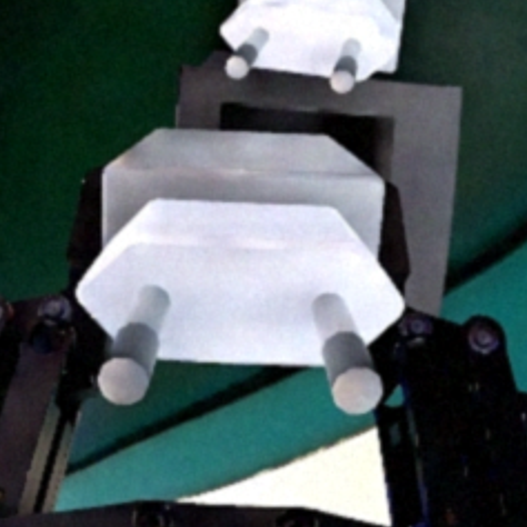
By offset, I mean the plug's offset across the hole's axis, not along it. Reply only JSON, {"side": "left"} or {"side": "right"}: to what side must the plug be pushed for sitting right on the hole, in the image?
{"side": "right"}
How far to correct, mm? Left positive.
-14.6 mm
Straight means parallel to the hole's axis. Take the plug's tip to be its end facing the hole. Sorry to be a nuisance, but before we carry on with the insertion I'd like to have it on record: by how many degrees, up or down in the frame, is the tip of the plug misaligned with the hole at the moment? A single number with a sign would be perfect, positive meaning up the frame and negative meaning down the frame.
+5°
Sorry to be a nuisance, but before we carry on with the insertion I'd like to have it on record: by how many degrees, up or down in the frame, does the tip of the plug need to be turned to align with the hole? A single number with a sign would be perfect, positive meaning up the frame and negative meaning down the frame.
-5°
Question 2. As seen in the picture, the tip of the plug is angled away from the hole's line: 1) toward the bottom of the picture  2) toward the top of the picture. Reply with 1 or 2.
2
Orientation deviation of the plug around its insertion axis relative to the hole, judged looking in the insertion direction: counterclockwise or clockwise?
counterclockwise
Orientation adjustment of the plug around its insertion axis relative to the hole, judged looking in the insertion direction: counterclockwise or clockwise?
clockwise
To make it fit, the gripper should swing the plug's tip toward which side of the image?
Left
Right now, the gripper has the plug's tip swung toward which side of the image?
Right
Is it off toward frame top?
No
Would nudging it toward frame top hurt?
No
